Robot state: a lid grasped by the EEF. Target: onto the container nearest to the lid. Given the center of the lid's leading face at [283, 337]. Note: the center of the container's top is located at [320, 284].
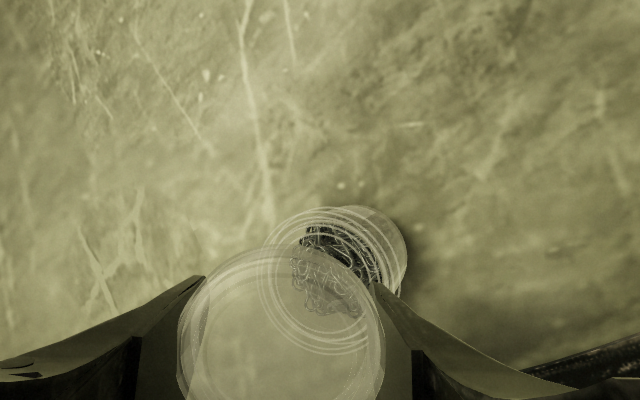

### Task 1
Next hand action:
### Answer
Tilt the lid's back end 21° left and 3° up in the image, pivoting on its leading end. Shift the lid 3.7 mm left and 3.4 mm up in the image. Then guide it straight on.
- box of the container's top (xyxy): [266, 224, 380, 342]
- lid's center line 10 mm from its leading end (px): [280, 355]
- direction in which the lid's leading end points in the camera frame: [-0.01, -0.16, 0.99]
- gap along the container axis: 42.7 mm
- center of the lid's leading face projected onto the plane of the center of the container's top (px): [329, 293]
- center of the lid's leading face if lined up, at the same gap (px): [272, 325]
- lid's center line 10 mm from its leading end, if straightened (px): [267, 352]
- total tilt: 21°
